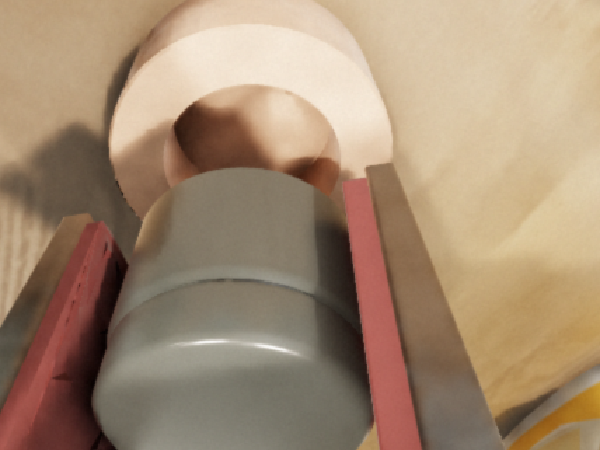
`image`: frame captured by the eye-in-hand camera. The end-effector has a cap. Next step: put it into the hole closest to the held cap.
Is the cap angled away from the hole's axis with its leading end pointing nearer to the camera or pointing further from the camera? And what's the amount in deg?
0 degrees
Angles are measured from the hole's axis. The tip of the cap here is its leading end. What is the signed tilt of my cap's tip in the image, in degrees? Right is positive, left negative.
3°
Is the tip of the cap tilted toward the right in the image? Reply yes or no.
yes
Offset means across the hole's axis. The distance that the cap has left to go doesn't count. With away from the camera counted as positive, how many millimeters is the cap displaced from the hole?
-4 mm
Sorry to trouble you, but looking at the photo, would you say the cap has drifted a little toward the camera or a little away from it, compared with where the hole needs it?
toward
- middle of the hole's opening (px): [253, 166]
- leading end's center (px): [248, 258]
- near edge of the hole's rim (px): [253, 83]
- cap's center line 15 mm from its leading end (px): [241, 341]
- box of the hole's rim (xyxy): [163, 84, 340, 233]
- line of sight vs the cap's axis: 43 degrees
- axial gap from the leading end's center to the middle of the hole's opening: 30 mm
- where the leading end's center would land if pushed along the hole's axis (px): [248, 149]
